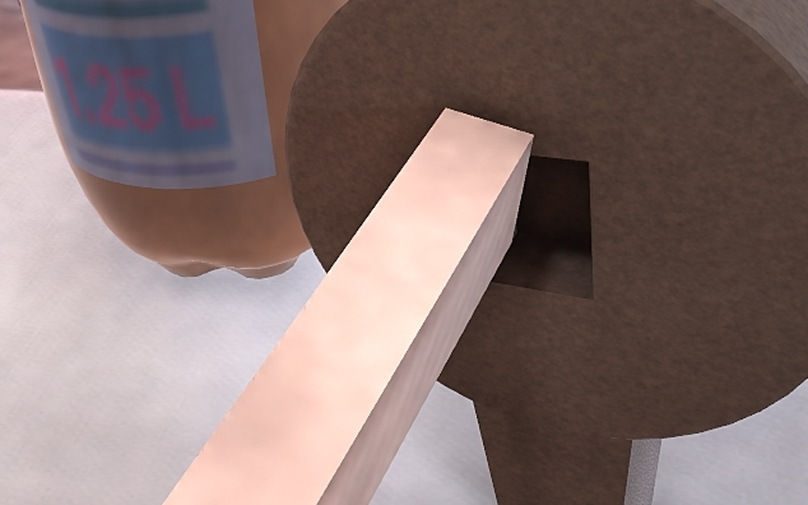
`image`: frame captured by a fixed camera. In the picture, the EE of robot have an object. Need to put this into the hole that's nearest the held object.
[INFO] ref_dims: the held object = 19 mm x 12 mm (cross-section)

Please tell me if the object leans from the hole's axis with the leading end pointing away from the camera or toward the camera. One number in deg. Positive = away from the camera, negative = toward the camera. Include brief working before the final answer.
If it were straight, the object would be seen about 39° from end-on
It's seen about 42° from end-on
Its tail end leans 42 - 39 = 3° away from the camera, so its leading end points toward the camera
Answer: -3
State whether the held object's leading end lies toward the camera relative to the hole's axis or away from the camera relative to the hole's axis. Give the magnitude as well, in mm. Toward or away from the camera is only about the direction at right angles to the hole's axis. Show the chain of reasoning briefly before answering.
Leading end at (479, 177), hole at (534, 225)
Gap along the axis ≈ 1.9 mm
Pushed straight in, it lands at (484, 169)
Its miss has a component of 21.9 px toward the camera
Scale that way ≈ 5.7 px/mm
Offset = 21.9 / 5.7 = 3.8 mm
Answer: 3.8 mm toward
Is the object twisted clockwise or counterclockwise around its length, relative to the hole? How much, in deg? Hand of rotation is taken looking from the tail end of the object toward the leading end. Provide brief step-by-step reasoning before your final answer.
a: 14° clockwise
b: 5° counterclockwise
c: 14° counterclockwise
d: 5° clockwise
Across its leading end, its midline runs from (438, 163) to (522, 191)
Matched to the hole, that would run from (438, 172) to (522, 182)
So it's rolled about 14° clockwise
Answer: a
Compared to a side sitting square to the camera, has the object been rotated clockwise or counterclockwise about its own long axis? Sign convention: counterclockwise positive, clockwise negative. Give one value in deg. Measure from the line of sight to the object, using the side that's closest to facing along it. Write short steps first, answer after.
Across its leading end, its midline runs from (438, 163) to (522, 191)
Square to the camera, that would run from (441, 154) to (518, 200)
So it's rolled about 17° counterclockwise
Answer: 17
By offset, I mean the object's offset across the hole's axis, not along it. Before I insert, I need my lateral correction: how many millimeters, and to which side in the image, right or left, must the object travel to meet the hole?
9.7 mm, right
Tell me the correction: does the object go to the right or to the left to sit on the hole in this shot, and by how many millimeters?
To the right, 9.7 millimeters
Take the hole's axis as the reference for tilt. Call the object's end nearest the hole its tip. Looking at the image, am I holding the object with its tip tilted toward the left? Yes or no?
Yes
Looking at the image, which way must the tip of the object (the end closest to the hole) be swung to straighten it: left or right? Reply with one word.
right
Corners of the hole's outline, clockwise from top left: (473, 149), (588, 161), (593, 299), (487, 281)
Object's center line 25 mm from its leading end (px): (405, 297)
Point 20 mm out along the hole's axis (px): (481, 315)
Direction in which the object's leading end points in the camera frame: [0.48, -0.60, 0.65]
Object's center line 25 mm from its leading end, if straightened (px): (403, 287)
